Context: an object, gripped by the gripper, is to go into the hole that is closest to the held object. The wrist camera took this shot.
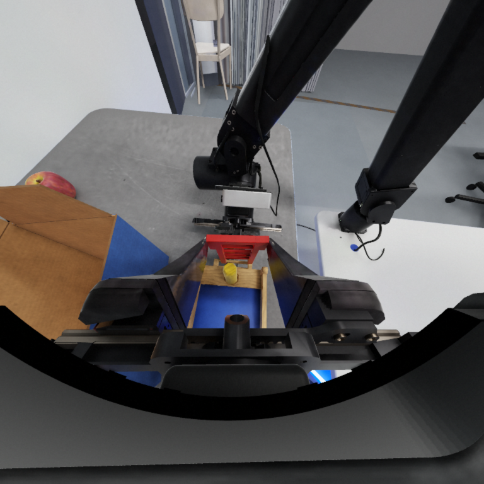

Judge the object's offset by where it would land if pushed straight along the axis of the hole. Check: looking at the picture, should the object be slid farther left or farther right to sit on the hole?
Farther left

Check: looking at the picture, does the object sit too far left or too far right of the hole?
Too far right

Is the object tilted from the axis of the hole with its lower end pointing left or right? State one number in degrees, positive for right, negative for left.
0

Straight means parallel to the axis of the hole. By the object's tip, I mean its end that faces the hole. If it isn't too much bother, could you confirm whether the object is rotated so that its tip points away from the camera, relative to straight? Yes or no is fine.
Yes

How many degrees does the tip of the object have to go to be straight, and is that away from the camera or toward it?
5°, toward the camera

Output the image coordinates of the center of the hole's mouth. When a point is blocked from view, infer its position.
[232, 264]

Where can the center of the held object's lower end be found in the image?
[236, 262]

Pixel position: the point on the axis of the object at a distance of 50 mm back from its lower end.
[237, 253]

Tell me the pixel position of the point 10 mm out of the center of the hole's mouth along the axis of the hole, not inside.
[232, 262]

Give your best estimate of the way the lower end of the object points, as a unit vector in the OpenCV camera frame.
[-0.04, 0.34, 0.94]

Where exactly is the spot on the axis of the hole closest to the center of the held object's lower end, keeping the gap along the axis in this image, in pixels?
[232, 262]
